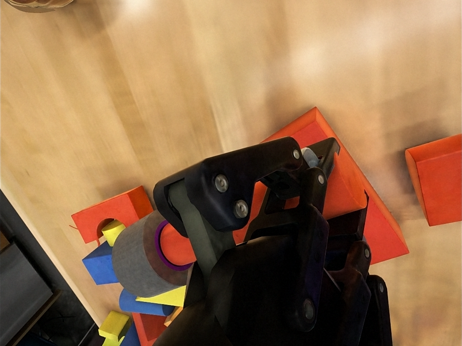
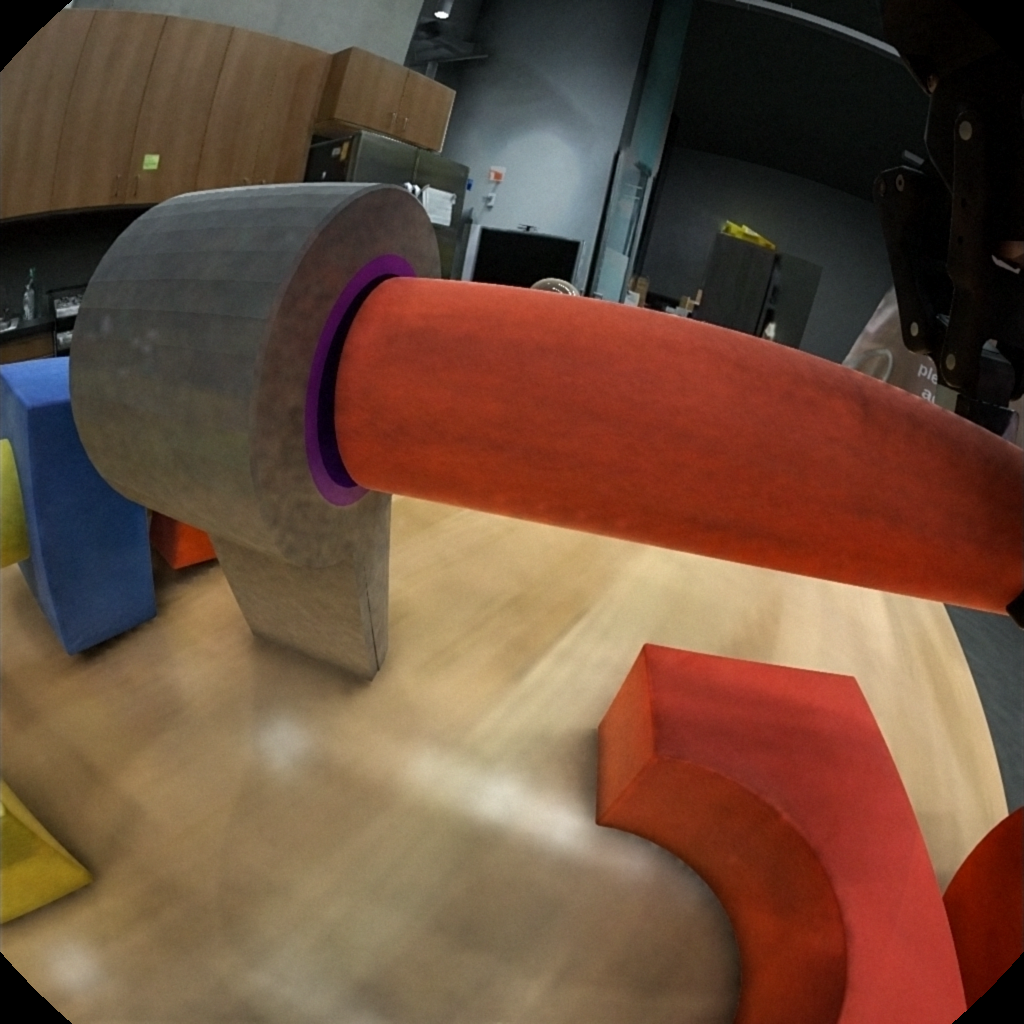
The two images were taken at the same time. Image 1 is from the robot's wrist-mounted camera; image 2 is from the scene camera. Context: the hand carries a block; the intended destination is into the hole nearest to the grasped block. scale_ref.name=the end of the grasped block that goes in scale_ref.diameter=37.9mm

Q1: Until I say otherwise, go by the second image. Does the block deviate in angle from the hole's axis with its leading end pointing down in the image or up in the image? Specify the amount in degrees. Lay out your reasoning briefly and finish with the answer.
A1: Leading end at [388, 383]
50 mm back along its center line: [679, 434]
If it were straight, that would be at [671, 454]
The difference has a component of 21.5 px up in the image
At about 6.01 px/mm, that's 21.5 / 6.01 = 3.6 mm
Its rear end leans asin(3.6 / 50) = 4° that way, so its leading end points down in the image
Answer: 4° down
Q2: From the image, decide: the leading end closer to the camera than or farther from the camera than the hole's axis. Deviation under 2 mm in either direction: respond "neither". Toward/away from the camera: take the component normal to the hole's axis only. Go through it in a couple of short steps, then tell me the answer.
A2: The second image: leading end at [388, 383], hole at [375, 381]
The first image: leading end at [178, 243], hole at [176, 244]
Let g be the gap along the axis, d the offset away from the second image's camera, and s the offset downward in the second image
s ≈ -0.2 mm
In the second image it looks 2.2 mm out along the axis: 0.92 g + 0.39 d = 2.2
In the first image it looks -0.2 mm across the axis (down is positive): -0.98 d - 0.18 s = -0.2
Solving: g = 2.3 mm, d = 0.2 mm
Answer: neither
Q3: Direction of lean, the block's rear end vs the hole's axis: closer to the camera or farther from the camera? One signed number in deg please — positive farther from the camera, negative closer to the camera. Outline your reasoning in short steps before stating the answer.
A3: Leading end at [388, 383]
50 mm back along its center line: [679, 434]
If it were straight, that would be at [671, 454]
The difference has a component of 2.9 px closer to the camera
At about 1.48 px/mm, that's 2.9 / 1.48 = 2.0 mm
Its rear end leans asin(2.0 / 50) = 2° that way, so its leading end points farther from the camera
Answer: -2
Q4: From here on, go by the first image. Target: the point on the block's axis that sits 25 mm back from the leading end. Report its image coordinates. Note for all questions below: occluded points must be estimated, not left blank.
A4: [198, 235]
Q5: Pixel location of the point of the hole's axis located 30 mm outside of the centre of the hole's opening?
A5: [201, 232]
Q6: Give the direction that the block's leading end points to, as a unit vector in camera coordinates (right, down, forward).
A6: [-0.74, 0.38, 0.55]
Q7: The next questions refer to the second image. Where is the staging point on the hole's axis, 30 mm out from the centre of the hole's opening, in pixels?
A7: [543, 420]
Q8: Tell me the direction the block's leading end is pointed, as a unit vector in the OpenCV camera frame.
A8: [-0.98, -0.19, 0.10]
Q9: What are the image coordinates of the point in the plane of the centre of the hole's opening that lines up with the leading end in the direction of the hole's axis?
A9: [376, 381]
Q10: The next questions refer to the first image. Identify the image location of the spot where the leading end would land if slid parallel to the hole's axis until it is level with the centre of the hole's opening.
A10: [176, 243]
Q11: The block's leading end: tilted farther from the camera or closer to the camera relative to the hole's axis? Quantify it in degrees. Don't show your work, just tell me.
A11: 4° farther
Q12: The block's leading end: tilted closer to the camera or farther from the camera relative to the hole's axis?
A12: Farther
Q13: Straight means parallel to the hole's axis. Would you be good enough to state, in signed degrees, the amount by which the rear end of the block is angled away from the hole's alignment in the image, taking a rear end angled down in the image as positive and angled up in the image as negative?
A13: +3°
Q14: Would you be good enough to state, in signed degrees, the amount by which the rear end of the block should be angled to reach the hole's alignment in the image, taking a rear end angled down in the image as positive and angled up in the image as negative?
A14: -3°
